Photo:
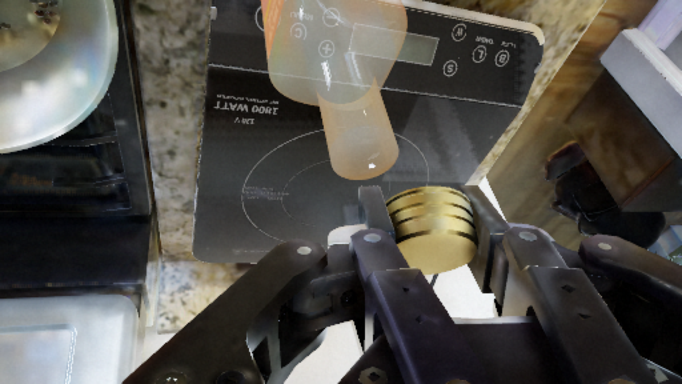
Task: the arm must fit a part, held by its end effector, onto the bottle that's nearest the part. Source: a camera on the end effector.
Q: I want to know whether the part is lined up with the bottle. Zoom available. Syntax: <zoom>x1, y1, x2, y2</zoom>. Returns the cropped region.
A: <zoom>300, 40, 560, 300</zoom>
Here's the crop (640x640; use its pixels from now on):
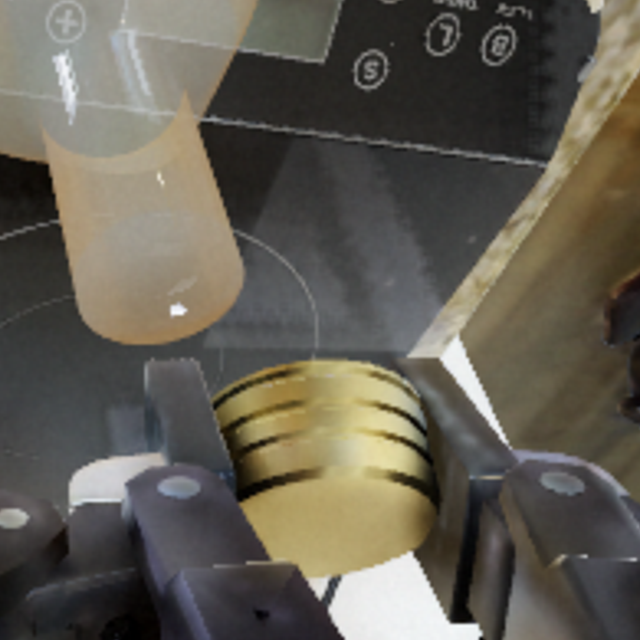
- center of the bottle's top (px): (160, 289)
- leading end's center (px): (306, 423)
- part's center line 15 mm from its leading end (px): (321, 520)
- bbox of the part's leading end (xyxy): [194, 358, 420, 478]
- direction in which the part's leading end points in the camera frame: [-0.03, -0.82, 0.57]
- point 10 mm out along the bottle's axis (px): (174, 341)
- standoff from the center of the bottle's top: 23 mm
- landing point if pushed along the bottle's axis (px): (263, 298)
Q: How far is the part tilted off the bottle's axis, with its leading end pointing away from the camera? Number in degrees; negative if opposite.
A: -1
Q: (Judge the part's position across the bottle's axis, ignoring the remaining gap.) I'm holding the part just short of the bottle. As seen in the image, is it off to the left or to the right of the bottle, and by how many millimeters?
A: To the right, 14 mm
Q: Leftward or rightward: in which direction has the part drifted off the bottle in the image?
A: Rightward
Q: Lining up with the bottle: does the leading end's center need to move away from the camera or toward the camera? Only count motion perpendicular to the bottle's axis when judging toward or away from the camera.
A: toward
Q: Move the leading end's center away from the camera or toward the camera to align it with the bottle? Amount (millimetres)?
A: toward, 9 mm
